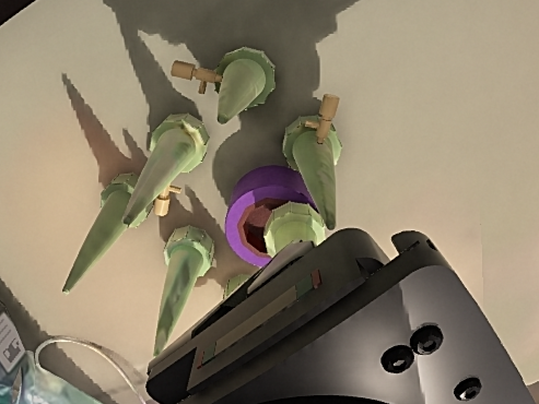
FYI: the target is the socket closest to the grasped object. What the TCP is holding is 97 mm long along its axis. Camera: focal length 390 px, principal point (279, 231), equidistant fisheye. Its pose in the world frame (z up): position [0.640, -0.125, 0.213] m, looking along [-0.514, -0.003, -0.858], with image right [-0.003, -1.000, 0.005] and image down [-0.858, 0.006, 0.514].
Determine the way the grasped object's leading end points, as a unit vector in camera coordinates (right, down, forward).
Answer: [0.01, -0.39, 0.92]
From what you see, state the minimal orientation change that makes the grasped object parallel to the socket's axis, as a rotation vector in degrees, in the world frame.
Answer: [1, -8, 0]
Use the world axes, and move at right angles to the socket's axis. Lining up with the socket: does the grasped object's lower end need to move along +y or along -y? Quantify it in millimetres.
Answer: 11.6 mm +y
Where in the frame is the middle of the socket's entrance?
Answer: (273, 229)
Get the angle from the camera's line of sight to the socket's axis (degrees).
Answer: 30.7
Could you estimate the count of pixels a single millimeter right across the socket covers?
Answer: 1.8
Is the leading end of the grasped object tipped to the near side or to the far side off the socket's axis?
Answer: far side
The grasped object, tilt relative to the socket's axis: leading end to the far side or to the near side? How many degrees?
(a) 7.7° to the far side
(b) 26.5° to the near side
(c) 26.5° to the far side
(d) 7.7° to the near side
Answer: a
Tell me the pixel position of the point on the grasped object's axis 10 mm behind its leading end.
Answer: (295, 236)
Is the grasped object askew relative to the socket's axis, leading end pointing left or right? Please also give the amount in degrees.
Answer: 0.5° right
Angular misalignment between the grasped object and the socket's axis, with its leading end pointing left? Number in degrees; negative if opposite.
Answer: -0.5
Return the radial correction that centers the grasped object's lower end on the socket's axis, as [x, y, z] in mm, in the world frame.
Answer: [-3.0, 11.6, 0.0]
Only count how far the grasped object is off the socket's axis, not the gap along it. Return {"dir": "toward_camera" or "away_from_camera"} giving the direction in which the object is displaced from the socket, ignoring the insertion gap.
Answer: {"dir": "toward_camera"}
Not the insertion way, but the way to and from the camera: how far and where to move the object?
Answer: 2.7 mm farther from the camera
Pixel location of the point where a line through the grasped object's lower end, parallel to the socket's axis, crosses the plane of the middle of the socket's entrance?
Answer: (294, 224)
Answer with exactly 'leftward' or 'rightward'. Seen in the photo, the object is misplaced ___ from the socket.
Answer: rightward
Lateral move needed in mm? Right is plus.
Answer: -11.7 mm
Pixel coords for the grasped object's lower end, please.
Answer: (294, 229)
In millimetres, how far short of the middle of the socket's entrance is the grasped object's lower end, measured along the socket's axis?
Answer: 4.6 mm
